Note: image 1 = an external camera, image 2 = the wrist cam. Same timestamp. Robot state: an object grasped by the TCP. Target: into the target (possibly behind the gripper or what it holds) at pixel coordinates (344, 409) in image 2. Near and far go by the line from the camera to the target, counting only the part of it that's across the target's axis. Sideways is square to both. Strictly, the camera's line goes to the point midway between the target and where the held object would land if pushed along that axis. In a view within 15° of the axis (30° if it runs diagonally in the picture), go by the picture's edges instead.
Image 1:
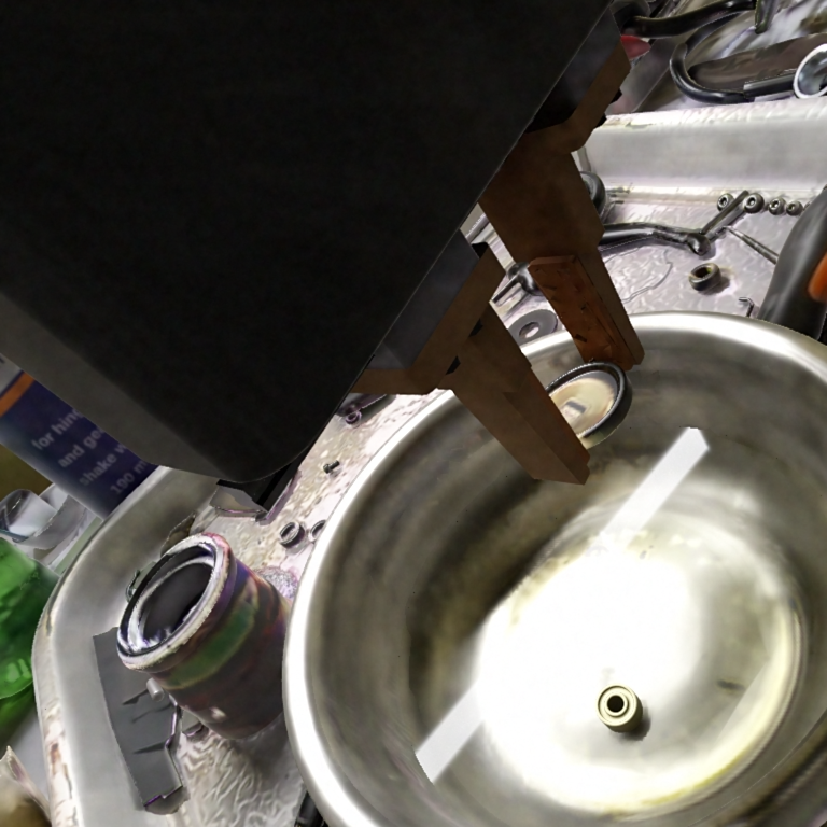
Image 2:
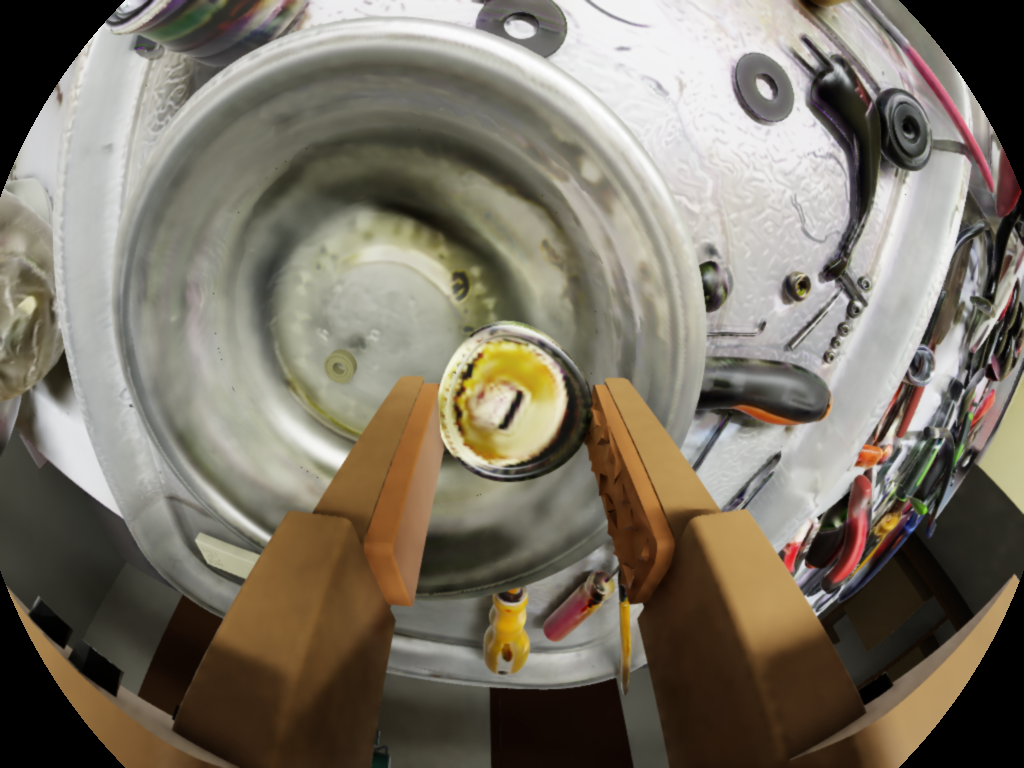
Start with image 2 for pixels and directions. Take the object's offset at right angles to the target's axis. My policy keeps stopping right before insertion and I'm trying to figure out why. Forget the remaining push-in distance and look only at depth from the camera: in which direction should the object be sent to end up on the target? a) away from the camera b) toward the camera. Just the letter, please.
a

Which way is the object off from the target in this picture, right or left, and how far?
Right, 29 mm

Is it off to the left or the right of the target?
right

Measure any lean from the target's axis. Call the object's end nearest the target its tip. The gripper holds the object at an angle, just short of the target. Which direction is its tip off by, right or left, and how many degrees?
Right, 4 degrees

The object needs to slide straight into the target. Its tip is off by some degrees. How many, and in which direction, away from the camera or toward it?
7 degrees, away from the camera.
